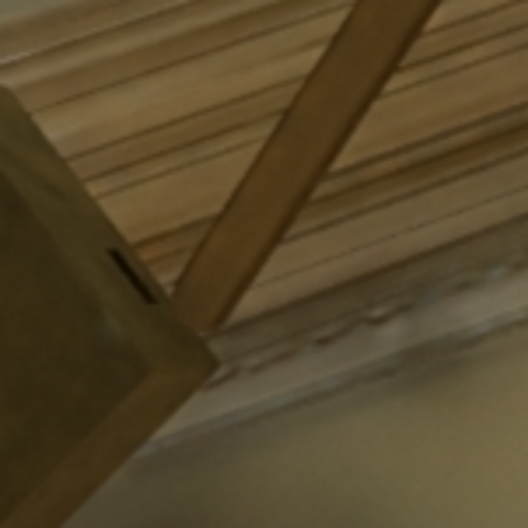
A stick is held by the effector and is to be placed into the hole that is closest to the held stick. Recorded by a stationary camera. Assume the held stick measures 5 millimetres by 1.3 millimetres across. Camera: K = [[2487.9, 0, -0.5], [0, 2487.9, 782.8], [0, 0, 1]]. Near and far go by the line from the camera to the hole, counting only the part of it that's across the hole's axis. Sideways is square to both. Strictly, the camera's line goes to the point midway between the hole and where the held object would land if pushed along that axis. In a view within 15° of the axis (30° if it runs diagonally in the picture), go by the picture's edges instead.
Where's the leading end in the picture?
[187, 321]
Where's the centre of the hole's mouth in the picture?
[132, 276]
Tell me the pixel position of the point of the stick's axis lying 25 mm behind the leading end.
[358, 63]
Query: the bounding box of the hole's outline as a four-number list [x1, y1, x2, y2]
[104, 248, 159, 304]
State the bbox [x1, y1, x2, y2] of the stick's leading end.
[163, 301, 211, 342]
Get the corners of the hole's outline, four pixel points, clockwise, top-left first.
[104, 248], [117, 248], [159, 303], [147, 304]
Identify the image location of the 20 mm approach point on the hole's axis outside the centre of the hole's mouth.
[306, 93]
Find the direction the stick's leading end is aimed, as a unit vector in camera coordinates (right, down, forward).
[-0.45, 0.63, 0.63]
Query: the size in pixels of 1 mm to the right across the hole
12.7
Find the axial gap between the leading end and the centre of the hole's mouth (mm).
1 mm
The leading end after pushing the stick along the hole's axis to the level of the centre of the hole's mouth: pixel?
[178, 331]
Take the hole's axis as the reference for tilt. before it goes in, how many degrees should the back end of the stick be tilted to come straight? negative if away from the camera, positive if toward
-7.8°
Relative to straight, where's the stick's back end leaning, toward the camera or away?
It's leaning toward the camera.
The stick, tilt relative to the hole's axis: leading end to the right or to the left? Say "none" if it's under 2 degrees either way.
Right
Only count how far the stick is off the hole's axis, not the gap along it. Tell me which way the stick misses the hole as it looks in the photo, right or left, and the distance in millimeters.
Right, 6 millimeters
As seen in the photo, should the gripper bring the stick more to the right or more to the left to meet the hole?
It should bring it more to the left.
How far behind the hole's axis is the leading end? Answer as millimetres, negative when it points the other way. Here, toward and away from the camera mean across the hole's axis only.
-1
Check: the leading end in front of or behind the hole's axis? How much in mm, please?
In front, 1 mm
